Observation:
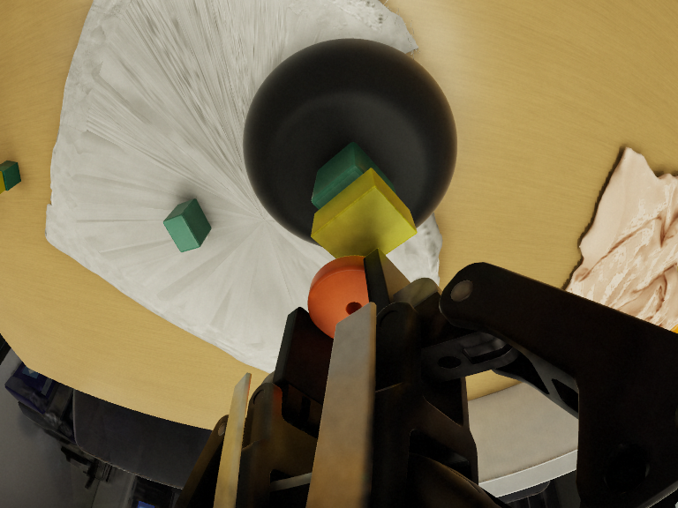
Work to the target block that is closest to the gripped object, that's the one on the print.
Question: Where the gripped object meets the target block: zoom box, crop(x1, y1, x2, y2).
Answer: crop(290, 110, 530, 350)
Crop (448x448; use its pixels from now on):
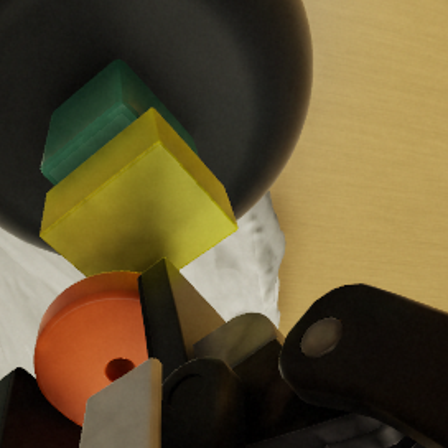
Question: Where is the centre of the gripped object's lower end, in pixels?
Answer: (119, 342)
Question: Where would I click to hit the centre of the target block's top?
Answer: (139, 233)
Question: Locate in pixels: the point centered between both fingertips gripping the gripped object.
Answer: (110, 349)
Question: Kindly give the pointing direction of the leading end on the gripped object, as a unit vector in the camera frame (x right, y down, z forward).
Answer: [0.03, -0.44, 0.90]
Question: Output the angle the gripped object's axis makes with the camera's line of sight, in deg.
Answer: 33°
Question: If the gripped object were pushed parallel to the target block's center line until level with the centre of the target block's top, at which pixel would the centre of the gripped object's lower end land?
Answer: (118, 292)
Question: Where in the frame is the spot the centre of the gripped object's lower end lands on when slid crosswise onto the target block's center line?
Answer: (143, 280)
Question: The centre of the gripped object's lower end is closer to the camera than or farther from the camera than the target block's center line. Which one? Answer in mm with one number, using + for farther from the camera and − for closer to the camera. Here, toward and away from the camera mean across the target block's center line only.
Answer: 16.8
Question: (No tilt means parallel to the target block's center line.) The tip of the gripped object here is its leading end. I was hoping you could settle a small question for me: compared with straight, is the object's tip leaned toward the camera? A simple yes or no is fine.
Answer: No
